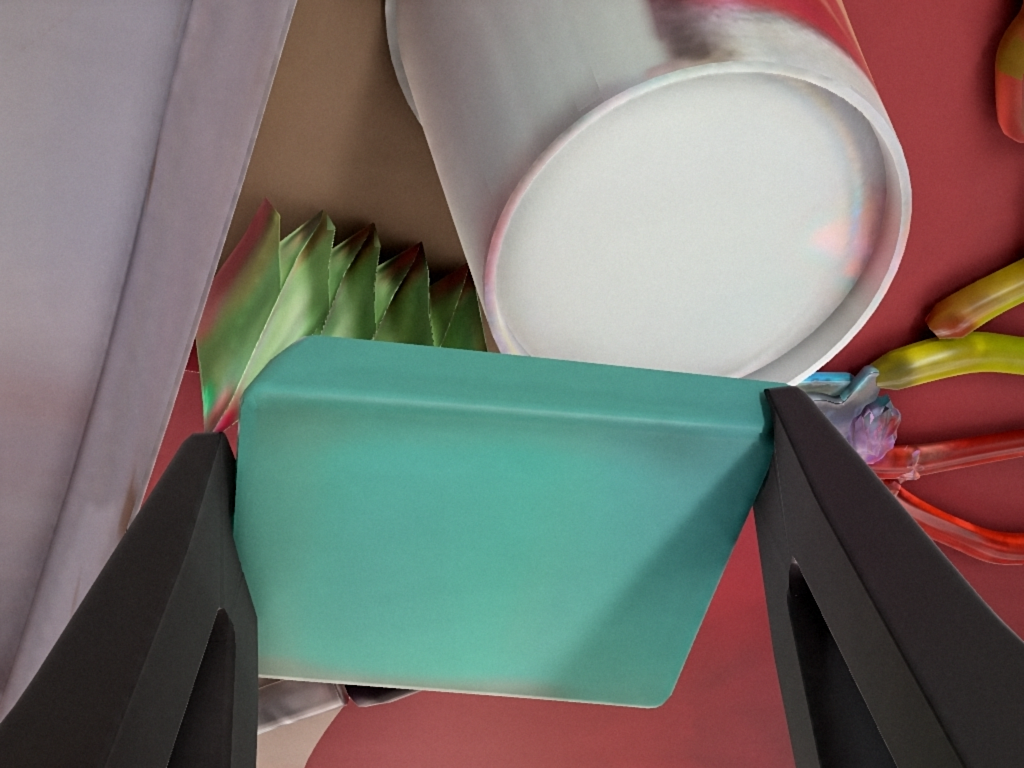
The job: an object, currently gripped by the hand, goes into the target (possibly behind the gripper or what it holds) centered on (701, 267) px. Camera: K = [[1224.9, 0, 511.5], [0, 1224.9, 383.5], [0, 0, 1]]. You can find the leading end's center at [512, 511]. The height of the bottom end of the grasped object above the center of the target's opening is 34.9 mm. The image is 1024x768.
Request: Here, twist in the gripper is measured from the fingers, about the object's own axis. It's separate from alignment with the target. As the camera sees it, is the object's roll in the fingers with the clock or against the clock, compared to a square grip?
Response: with the clock

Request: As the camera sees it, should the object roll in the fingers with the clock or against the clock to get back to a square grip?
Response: against the clock

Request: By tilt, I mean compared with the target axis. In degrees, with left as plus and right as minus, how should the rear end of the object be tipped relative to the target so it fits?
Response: -6°

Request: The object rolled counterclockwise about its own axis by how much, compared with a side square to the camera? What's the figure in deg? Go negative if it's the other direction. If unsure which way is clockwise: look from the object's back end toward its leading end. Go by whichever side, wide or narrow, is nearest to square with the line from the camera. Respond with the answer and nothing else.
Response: -13

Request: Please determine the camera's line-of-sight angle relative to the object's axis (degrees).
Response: 47

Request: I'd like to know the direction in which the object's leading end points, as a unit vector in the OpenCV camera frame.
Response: [-0.05, -0.66, 0.75]

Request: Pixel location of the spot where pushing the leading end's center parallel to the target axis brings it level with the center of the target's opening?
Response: [465, 296]
